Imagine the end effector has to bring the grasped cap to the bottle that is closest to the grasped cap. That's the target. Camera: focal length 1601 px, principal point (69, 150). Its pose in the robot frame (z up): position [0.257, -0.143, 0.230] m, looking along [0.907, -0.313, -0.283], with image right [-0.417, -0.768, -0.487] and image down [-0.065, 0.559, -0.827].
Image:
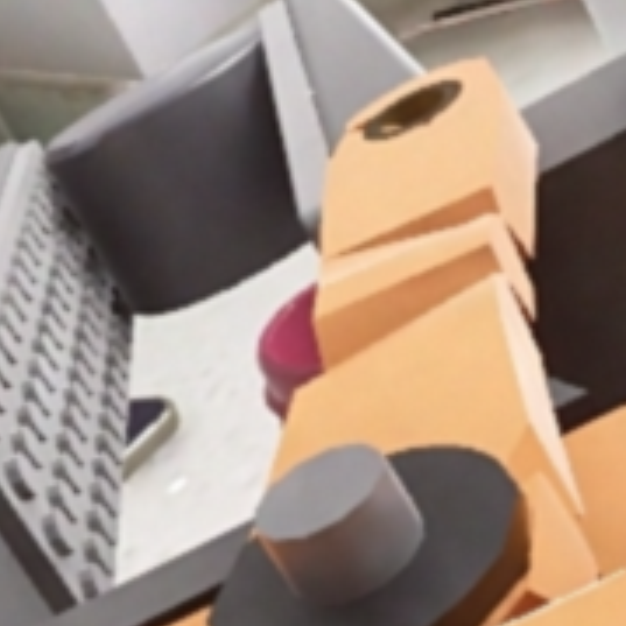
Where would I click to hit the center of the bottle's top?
(345, 312)
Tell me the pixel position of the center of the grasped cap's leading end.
(244, 248)
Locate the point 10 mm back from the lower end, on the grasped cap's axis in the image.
(195, 162)
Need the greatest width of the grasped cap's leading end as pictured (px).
263
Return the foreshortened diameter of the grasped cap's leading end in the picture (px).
55
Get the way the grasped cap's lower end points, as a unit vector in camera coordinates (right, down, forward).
[0.50, 0.86, 0.10]
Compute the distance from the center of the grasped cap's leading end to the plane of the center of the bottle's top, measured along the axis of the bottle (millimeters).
14.8
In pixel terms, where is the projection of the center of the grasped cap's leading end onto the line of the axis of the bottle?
(283, 198)
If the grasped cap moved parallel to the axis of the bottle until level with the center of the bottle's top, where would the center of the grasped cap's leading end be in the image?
(310, 365)
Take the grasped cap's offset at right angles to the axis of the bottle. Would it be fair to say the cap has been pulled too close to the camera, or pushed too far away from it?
pulled
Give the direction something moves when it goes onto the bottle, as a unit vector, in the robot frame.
[0.00, 0.00, -1.00]
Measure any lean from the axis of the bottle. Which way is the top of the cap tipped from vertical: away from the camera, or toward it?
away
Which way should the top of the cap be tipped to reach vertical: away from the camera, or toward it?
toward
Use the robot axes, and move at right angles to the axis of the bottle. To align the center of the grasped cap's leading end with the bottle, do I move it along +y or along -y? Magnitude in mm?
8.2 mm -y
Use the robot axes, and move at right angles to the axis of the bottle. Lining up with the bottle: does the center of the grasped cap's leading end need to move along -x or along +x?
+x
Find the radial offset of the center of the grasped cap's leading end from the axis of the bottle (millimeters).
9.2
